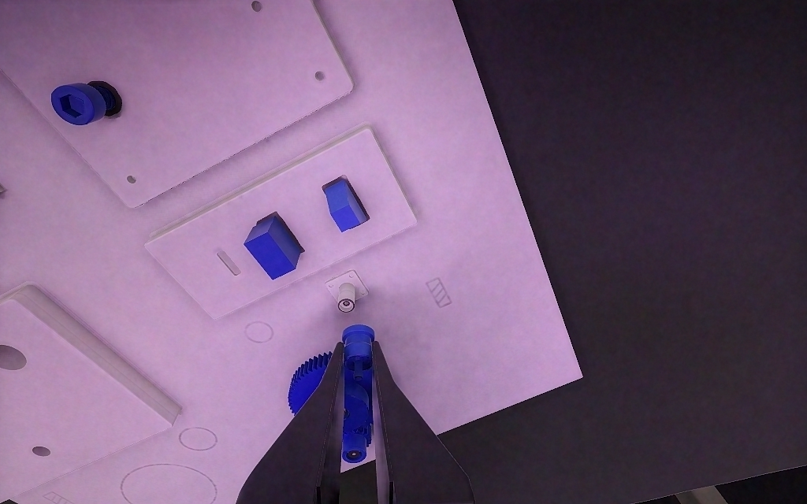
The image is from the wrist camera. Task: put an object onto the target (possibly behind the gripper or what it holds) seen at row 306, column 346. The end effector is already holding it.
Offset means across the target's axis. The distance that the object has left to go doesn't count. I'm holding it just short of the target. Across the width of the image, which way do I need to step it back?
To the left.
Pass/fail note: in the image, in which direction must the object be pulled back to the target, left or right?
Left
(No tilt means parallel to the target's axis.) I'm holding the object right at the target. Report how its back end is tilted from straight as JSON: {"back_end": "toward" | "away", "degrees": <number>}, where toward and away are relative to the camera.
{"back_end": "away", "degrees": 15.1}
